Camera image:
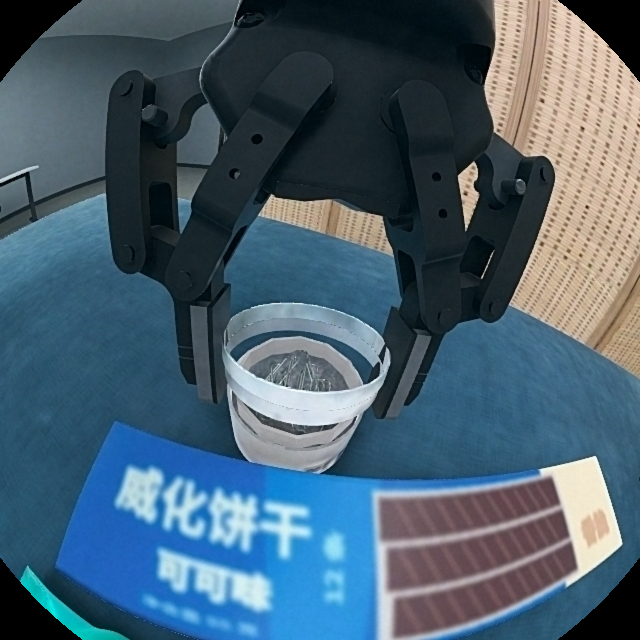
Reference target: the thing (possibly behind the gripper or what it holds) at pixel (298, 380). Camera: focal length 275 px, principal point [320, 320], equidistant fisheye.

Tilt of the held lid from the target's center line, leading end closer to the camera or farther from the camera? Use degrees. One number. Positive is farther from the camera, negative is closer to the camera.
-13
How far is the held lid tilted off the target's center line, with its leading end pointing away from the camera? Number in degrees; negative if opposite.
-13
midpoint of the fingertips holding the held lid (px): [300, 393]
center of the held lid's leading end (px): [303, 367]
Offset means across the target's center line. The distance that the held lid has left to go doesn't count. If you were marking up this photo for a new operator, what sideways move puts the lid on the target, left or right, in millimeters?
Left, 0.8 mm
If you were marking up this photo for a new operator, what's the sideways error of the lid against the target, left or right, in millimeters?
Right, 0.8 mm
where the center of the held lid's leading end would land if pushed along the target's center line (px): [300, 380]
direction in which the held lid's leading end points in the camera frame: [-0.16, 0.89, 0.42]
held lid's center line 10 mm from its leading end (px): [306, 344]
